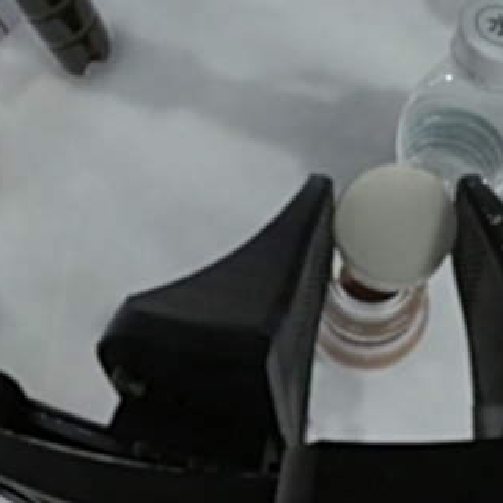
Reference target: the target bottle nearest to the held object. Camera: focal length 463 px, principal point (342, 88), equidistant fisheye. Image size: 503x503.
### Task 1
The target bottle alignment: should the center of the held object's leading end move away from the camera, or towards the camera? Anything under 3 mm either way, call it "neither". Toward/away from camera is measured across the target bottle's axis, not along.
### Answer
towards

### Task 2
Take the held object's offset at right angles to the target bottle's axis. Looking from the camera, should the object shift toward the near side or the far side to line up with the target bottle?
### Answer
Near side

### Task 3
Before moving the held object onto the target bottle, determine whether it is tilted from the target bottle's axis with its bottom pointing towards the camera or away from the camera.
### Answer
away

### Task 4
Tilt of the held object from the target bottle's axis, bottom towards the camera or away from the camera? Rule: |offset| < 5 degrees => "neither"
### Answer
neither

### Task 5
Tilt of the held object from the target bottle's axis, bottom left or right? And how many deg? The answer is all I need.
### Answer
right, 1 degree

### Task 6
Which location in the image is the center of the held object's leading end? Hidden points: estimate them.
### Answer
(393, 235)

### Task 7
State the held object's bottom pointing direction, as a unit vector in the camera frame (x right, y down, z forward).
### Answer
[0.06, 0.53, 0.84]

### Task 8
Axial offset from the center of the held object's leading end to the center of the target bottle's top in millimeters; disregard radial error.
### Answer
Hard to tell when looking along the axis: probably 0 to 14 mm. A look from the side would settle it.

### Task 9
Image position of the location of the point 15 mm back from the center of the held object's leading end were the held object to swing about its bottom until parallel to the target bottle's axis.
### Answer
(397, 217)

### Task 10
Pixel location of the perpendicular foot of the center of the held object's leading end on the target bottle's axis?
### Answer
(372, 265)

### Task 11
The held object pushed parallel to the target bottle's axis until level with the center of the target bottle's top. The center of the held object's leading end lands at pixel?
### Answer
(392, 237)
